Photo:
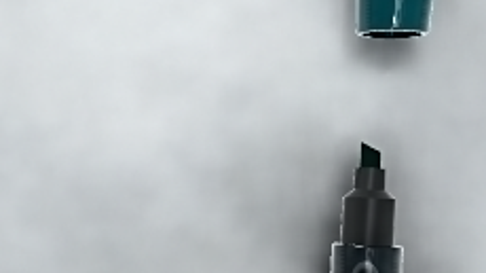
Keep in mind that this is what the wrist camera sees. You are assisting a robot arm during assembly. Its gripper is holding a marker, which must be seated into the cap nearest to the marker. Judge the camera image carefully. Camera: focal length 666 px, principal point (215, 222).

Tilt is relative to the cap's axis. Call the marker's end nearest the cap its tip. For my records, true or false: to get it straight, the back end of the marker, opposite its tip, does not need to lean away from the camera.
False

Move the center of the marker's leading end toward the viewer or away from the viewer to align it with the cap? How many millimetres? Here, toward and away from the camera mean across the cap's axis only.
Unclear from this view: somewhere between 4.0 mm toward and 12.0 mm away. I'd look again from closer, or from another side.
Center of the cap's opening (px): (392, 34)
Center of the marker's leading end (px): (367, 142)
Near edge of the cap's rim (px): (392, 30)
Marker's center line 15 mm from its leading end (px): (365, 206)
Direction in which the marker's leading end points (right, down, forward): [0.04, -1.00, -0.02]
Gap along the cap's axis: 25.1 mm
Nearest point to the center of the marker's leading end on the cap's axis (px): (385, 143)
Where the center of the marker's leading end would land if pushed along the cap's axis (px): (374, 33)
